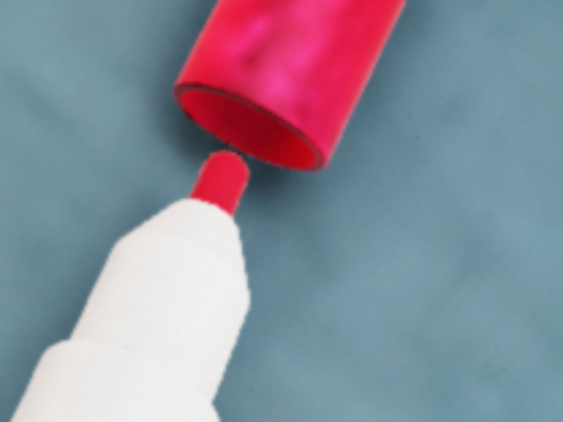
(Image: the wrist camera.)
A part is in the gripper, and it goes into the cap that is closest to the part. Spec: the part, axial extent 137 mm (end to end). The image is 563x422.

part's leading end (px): (231, 159)
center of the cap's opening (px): (248, 129)
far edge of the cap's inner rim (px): (238, 148)
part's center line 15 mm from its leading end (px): (171, 300)
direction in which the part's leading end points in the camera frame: [0.34, -0.67, 0.66]
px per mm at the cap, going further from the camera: 3.2
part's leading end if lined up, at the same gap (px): (224, 177)
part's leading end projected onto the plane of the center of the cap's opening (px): (255, 109)
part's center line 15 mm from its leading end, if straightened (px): (153, 316)
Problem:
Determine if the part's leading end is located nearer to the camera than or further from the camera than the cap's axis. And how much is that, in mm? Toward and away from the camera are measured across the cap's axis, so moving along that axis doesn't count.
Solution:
6.4 mm nearer
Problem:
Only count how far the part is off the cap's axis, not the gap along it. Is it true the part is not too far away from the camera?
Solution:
Yes
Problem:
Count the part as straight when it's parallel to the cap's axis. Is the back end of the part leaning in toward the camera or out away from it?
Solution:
toward
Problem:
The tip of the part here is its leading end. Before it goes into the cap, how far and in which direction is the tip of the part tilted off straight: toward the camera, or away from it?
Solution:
20.4° away from the camera
